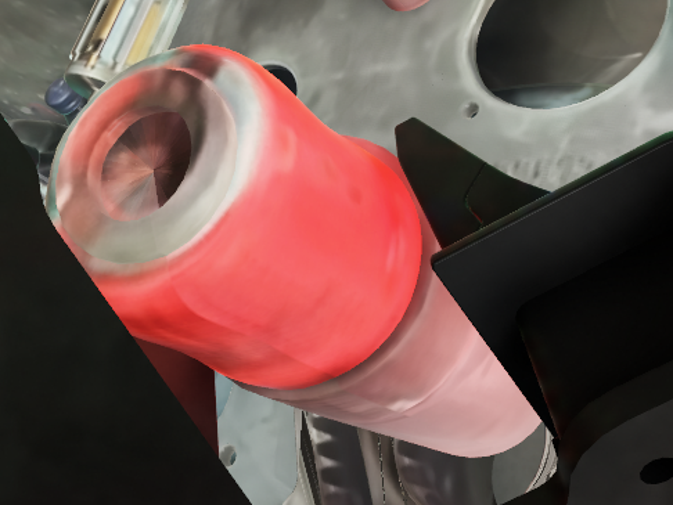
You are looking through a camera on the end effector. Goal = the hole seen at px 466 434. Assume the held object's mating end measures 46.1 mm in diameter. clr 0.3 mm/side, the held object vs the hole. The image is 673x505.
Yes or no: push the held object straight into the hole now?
No. Swing the held object's back end 9.0 deg further from the camera, pivoting on its leading end. Move the held object 17.3 mm toward the bottom of the picture and 6.9 mm further from the camera. Then guide it straight in.
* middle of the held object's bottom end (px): [473, 366]
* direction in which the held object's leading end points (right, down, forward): [0.35, 0.39, 0.85]
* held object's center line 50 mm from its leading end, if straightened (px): [377, 308]
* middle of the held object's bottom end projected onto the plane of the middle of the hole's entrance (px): [512, 389]
